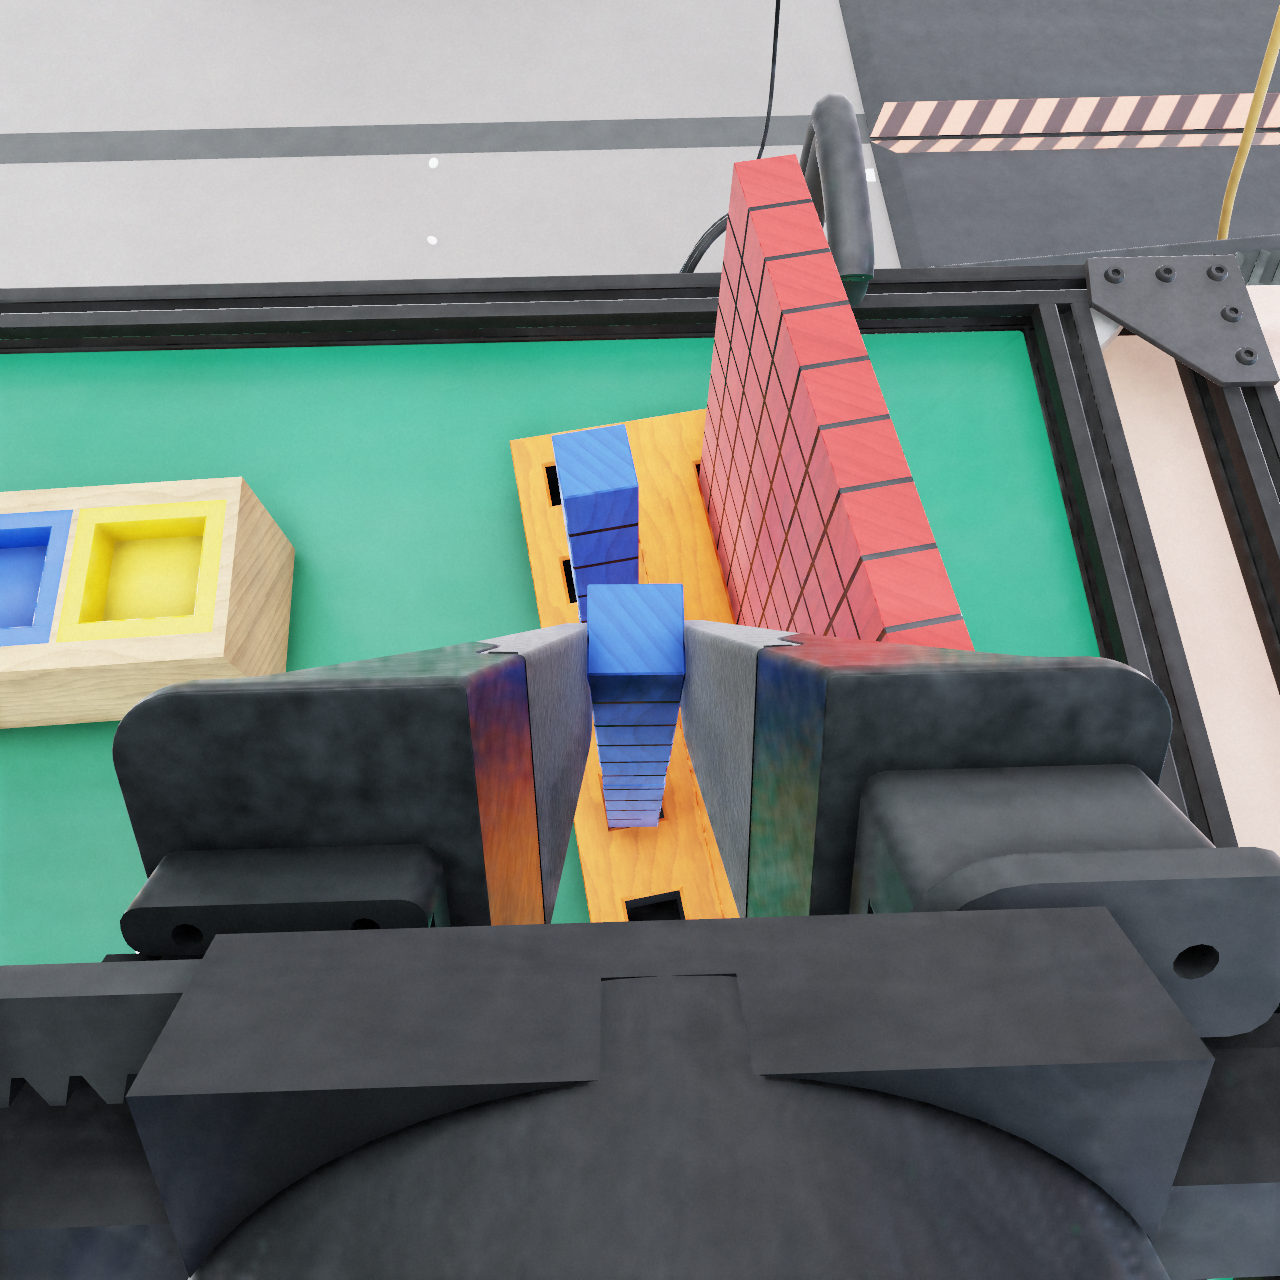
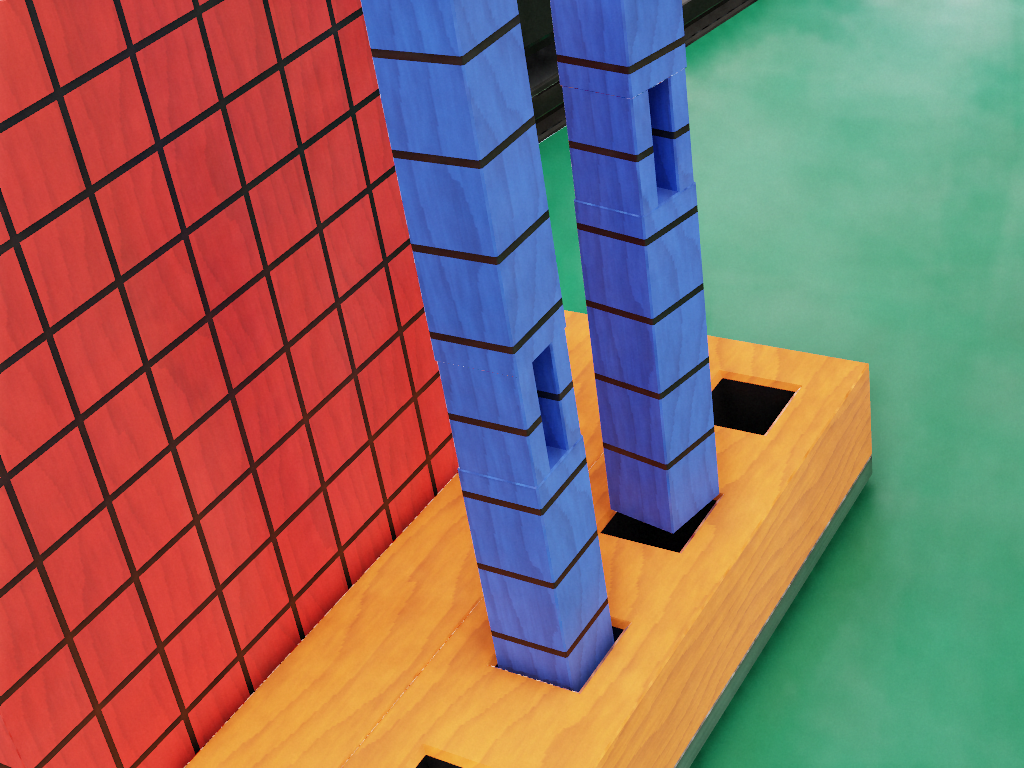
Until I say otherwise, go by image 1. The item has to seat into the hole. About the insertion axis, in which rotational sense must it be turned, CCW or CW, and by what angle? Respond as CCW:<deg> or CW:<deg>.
CCW:10

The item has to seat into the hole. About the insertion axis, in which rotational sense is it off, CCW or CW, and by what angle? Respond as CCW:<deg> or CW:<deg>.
CW:10

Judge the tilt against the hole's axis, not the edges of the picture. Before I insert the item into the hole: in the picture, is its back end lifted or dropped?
Dropped

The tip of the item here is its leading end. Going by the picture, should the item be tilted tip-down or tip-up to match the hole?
tip-down

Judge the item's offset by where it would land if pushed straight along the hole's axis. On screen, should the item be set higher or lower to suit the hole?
higher

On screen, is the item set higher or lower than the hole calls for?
lower
